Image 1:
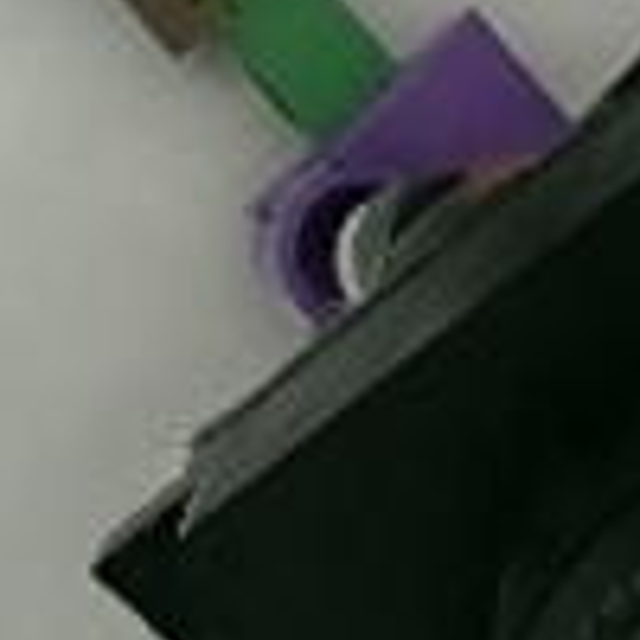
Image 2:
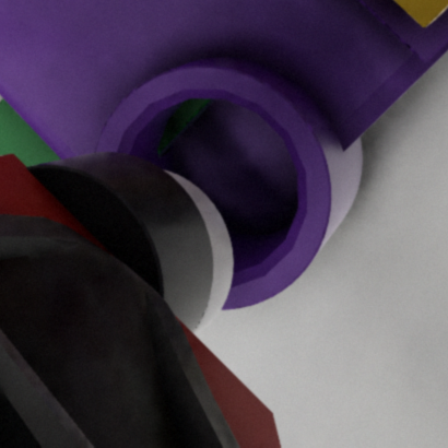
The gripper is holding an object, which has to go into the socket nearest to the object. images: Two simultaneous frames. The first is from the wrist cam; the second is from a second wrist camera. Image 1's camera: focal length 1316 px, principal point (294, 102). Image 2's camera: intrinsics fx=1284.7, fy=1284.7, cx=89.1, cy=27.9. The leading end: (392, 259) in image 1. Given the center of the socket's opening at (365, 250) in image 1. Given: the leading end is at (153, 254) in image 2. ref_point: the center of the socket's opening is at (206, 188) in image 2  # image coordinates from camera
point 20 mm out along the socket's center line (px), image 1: (396, 255)
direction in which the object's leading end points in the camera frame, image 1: [-0.30, 0.11, 0.95]
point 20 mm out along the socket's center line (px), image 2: (163, 221)
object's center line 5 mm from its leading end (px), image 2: (137, 261)
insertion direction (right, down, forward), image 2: [0.35, -0.08, 0.93]
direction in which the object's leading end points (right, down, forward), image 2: [0.40, 0.00, 0.92]
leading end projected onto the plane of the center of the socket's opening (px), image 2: (210, 207)
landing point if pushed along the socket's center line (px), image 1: (352, 251)
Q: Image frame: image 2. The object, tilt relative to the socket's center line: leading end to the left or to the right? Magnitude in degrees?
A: right, 3°
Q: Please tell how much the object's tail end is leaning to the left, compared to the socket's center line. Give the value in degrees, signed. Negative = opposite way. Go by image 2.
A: 3
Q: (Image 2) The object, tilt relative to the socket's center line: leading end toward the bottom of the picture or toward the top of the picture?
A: down
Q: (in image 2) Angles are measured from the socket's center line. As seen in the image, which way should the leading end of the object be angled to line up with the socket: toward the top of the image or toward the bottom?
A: top
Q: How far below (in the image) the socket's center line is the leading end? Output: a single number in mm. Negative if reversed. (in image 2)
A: 2.6
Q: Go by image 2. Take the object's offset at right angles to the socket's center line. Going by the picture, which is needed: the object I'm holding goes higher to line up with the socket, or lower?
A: higher
